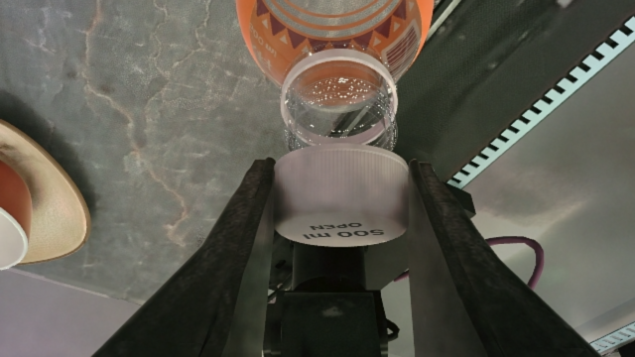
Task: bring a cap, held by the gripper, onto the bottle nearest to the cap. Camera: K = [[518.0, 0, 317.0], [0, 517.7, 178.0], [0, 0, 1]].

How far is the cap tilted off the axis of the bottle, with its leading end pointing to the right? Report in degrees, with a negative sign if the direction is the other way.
2
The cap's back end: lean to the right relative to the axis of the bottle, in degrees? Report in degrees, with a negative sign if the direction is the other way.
-2
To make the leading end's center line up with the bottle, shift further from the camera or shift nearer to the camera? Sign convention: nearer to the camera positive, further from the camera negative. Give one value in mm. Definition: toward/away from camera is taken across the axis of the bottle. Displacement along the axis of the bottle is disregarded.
2
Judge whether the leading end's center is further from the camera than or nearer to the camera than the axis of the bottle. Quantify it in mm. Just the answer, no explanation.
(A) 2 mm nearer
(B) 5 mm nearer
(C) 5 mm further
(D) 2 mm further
D
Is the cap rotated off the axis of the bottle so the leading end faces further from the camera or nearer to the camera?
Nearer
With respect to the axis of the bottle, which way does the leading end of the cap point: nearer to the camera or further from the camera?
Nearer
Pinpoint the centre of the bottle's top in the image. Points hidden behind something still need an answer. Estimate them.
(339, 142)
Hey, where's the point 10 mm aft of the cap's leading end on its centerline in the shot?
(340, 213)
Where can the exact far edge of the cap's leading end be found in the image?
(342, 194)
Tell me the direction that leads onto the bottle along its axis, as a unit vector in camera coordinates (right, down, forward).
[0.00, -0.72, 0.70]
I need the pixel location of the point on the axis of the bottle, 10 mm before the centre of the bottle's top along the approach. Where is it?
(340, 172)
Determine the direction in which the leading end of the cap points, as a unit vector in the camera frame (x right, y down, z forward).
[0.01, -0.93, 0.37]
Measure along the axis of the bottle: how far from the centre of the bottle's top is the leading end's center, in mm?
8 mm
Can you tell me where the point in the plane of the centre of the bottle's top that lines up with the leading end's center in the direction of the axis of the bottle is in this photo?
(339, 147)
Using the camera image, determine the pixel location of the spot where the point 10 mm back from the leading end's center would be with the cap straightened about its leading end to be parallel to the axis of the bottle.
(341, 204)
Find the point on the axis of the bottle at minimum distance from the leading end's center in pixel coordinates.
(340, 166)
